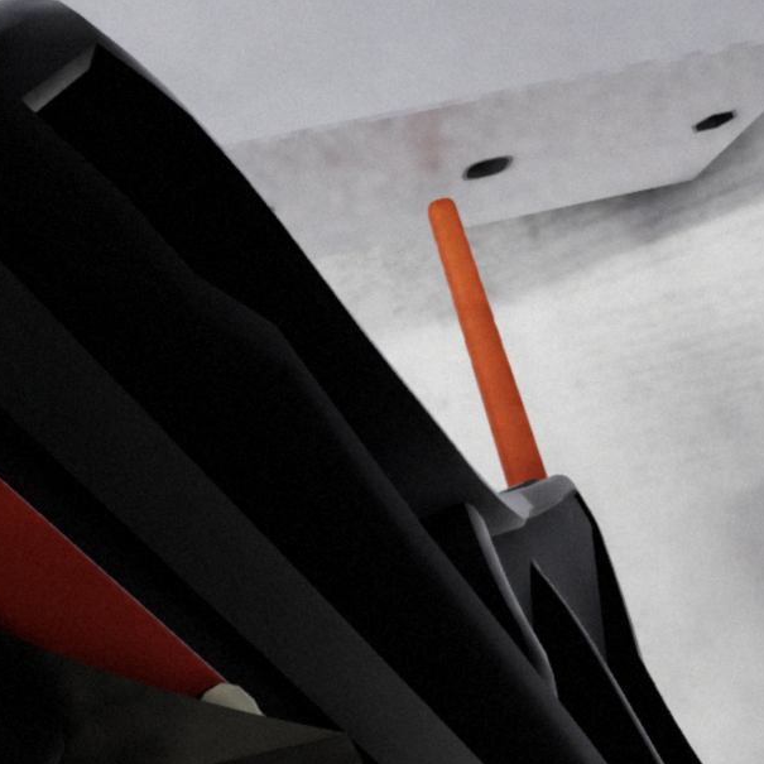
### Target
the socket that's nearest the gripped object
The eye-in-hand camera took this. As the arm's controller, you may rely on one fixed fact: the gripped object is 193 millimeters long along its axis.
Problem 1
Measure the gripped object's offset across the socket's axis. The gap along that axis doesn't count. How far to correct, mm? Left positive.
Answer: -9 mm
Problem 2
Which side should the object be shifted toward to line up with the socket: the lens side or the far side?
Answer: the far side
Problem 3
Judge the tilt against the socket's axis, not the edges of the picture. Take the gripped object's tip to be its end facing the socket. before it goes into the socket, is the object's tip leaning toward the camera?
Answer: no
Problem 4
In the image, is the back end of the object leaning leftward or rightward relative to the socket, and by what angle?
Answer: Rightward, 3°
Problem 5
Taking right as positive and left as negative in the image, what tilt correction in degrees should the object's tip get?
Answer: 3°
